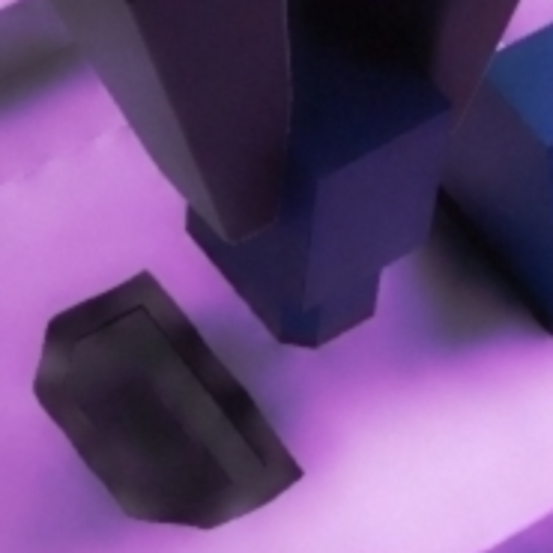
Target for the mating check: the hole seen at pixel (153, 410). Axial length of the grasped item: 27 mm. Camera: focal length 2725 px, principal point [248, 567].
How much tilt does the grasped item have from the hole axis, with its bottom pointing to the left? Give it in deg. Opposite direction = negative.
1
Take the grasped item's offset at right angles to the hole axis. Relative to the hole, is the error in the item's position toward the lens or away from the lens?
Away from the lens
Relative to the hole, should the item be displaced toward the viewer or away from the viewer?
Toward the viewer
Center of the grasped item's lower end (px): [272, 263]
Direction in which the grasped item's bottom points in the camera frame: [-0.05, 0.48, 0.88]
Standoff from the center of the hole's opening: 8 mm
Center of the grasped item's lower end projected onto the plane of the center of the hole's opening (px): [267, 320]
